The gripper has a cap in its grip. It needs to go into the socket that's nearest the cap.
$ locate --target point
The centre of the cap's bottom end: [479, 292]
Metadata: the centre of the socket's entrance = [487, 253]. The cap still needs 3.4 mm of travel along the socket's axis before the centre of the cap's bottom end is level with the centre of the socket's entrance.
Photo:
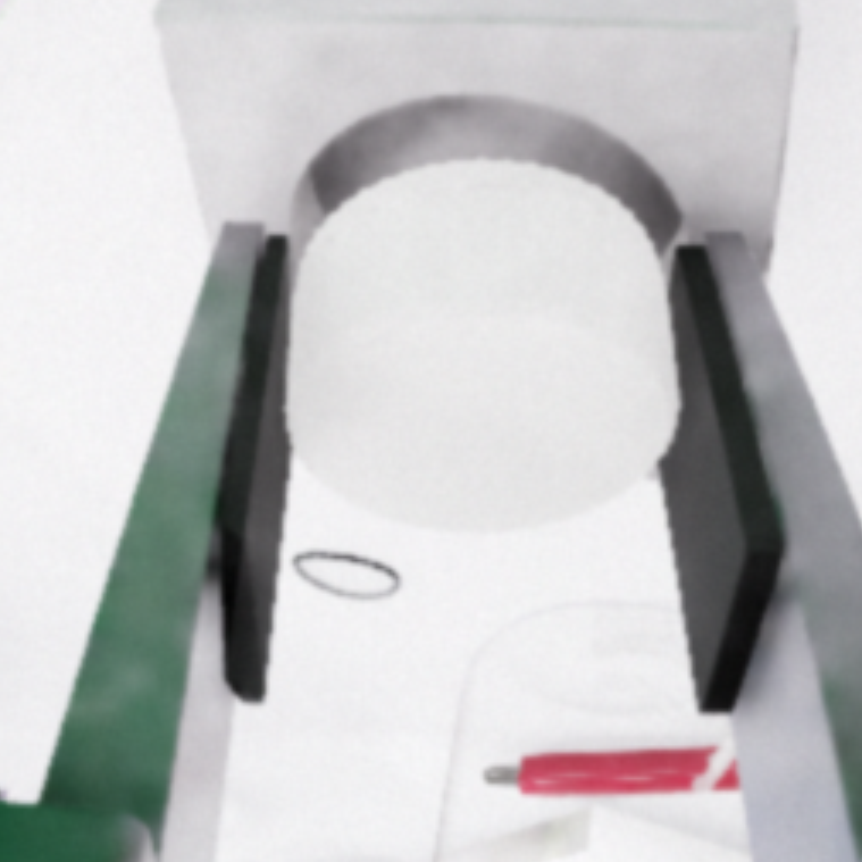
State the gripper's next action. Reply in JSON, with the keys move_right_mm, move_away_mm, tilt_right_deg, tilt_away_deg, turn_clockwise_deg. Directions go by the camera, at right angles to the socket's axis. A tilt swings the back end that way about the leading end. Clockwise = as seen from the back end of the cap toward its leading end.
{"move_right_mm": 0.2, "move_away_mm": -2.4, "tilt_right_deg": -8, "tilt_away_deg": -1, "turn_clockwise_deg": 0}
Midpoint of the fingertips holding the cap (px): [480, 327]
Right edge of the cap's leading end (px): [657, 300]
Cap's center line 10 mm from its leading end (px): [481, 366]
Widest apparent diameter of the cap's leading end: 363 px
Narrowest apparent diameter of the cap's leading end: 243 px
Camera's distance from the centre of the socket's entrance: 14.4 cm
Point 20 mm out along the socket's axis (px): [464, 400]
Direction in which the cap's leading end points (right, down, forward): [0.03, -0.72, 0.69]
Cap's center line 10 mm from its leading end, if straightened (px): [468, 363]
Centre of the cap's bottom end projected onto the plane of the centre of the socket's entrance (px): [482, 269]
